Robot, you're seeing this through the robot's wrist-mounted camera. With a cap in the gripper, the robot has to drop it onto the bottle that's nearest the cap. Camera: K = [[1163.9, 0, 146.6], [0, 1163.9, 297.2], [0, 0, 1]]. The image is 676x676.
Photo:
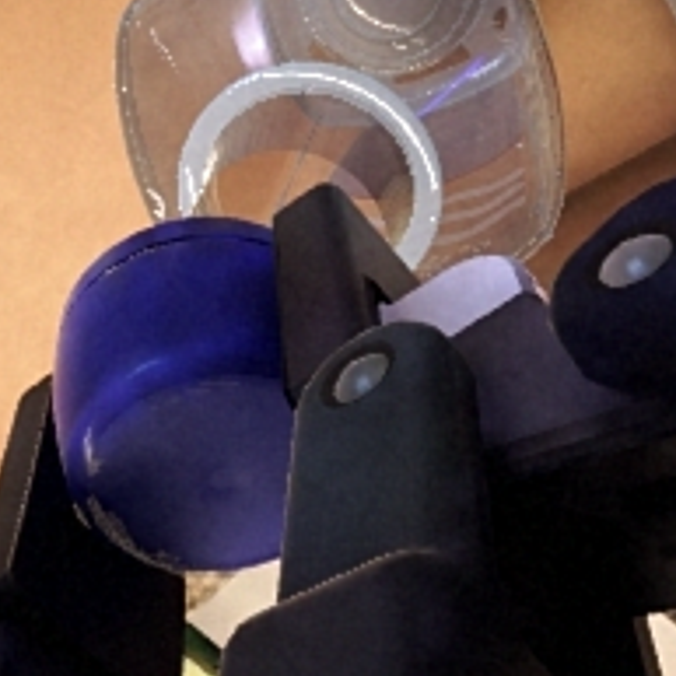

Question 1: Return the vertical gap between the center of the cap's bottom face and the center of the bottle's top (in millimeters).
13.5 mm
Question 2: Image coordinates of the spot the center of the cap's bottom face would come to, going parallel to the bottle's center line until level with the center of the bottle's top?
(224, 279)
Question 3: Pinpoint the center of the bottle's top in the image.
(284, 248)
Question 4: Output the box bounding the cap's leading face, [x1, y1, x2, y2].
[58, 212, 339, 434]
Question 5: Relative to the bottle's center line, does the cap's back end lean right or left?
right
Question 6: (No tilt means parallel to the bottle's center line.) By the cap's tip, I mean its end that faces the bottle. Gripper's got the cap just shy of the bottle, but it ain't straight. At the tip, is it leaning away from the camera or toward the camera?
Toward
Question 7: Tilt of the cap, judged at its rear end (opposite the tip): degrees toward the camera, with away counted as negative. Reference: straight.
-5°
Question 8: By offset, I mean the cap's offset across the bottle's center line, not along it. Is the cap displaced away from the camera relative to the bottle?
Yes
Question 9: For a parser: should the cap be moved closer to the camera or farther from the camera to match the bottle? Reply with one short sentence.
It should be moved closer to the camera.
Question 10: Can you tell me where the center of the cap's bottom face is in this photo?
(199, 330)
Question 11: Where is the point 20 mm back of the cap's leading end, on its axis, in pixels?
(220, 465)
